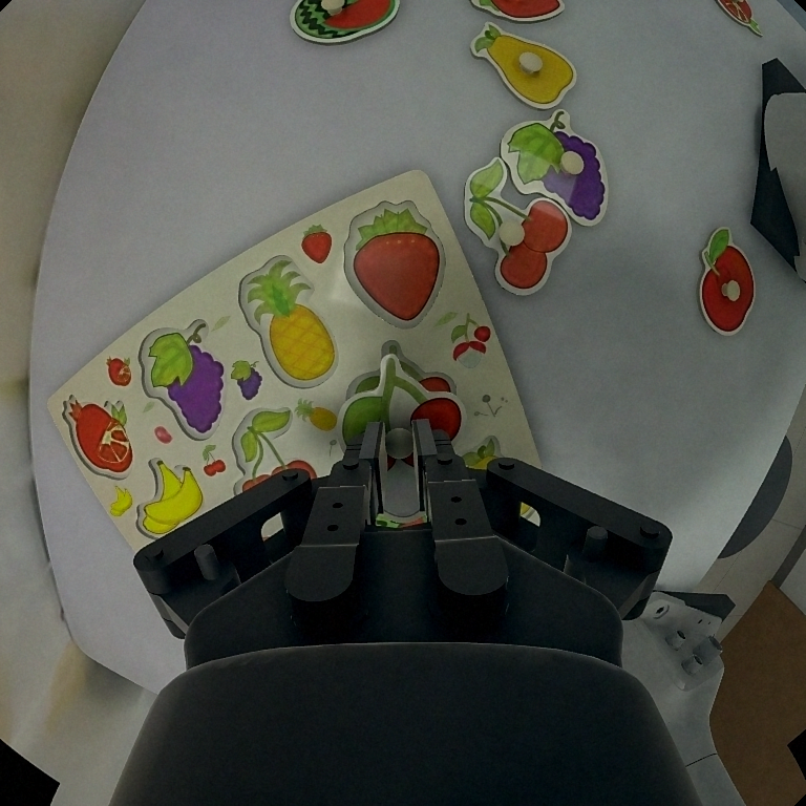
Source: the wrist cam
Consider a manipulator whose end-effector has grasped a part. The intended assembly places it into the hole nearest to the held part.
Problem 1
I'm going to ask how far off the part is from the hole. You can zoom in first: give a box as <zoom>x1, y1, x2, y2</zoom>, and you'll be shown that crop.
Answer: <zoom>240, 320, 510, 590</zoom>
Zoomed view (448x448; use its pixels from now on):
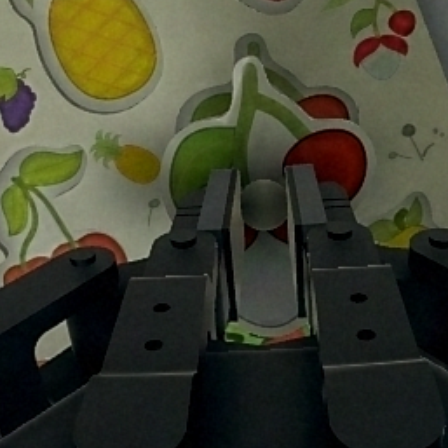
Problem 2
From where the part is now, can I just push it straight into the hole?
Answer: Not yet. Tilt the part's tail end 6 degrees to the far side, pivoting on its leading end. Move the part 0.7 mm to the near side. Then push it straight in.
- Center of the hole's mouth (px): (260, 160)
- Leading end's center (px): (259, 203)
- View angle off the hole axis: 19 degrees
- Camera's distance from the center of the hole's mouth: 20.2 cm
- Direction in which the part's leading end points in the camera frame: [0.00, -0.19, 0.98]
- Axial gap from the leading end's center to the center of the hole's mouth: 33.3 mm
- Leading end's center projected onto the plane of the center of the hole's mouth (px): (259, 162)
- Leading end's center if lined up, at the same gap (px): (260, 201)
